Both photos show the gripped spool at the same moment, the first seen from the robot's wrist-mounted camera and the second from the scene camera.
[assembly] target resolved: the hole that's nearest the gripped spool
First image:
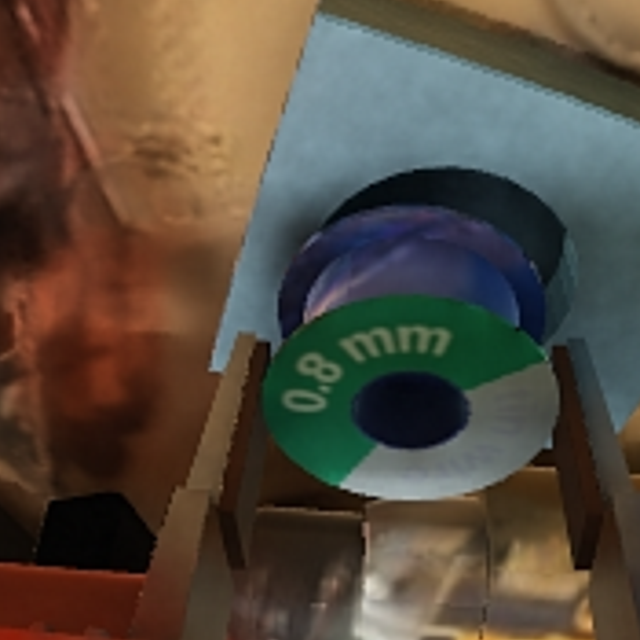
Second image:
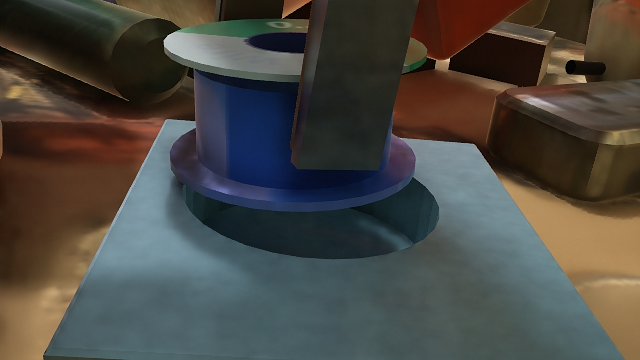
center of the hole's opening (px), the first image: (441, 286)
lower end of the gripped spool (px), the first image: (411, 314)
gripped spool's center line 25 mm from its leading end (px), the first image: (410, 404)
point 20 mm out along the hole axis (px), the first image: (446, 348)
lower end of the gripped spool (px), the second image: (293, 158)
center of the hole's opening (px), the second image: (312, 192)
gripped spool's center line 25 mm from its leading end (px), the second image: (296, 51)
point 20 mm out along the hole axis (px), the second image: (321, 110)
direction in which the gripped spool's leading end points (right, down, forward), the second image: [-0.04, 0.92, 0.40]
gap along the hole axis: 6.1 mm
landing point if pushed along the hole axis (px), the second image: (291, 181)
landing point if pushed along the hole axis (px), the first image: (411, 296)
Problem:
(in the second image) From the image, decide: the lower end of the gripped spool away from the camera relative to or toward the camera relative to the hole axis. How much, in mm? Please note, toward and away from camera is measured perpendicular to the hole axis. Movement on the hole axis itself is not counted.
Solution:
away, 4.9 mm
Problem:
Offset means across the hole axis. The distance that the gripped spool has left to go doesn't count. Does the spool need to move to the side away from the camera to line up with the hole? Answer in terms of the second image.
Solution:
No
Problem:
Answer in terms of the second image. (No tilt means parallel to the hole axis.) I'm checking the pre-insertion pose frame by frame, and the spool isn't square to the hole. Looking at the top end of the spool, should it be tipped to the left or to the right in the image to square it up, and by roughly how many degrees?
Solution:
To the right, about 3°
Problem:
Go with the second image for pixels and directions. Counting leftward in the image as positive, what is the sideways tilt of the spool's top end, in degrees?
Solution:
3°
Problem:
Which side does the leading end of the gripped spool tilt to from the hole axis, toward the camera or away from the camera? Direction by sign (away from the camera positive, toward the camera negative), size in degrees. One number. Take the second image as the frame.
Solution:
-1
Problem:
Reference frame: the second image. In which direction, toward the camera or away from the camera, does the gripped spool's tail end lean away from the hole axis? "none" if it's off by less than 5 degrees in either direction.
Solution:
none
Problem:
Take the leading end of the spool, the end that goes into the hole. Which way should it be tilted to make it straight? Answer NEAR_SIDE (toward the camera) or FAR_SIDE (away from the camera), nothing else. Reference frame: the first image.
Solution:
FAR_SIDE
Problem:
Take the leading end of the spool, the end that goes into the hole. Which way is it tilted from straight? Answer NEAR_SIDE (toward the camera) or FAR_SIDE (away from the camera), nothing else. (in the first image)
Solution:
NEAR_SIDE
